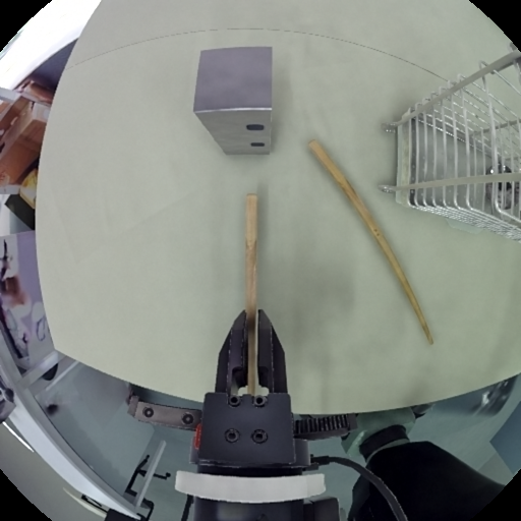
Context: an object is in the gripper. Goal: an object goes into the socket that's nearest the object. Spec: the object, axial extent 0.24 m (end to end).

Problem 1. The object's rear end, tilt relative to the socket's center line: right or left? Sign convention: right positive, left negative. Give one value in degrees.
0.3

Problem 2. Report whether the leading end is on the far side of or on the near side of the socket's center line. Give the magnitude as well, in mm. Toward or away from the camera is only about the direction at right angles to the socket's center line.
Hard to tell from this view: somewhere between 5.0 mm to the near side and 6.0 mm to the far side. I'd look again from closer, or from another side.

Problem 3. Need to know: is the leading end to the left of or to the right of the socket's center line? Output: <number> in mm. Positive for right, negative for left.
-3.0

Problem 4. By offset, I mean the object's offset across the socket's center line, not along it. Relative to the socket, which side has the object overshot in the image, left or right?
Left

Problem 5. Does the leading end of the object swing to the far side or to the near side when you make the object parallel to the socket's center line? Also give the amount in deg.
Near side, 1.2 deg

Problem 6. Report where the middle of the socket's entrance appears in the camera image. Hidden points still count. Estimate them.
(257, 144)

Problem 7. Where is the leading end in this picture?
(251, 194)

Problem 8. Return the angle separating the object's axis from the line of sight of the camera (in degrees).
84.2 deg

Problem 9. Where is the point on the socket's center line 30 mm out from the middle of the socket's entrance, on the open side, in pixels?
(256, 187)

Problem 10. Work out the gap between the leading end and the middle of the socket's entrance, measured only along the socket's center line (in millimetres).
34.3 mm

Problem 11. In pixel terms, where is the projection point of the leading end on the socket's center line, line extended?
(256, 194)

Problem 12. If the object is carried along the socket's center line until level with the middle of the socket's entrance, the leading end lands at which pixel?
(253, 143)

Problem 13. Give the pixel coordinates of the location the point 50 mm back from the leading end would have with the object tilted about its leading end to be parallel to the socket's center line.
(250, 268)

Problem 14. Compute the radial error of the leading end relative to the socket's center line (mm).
3.4 mm
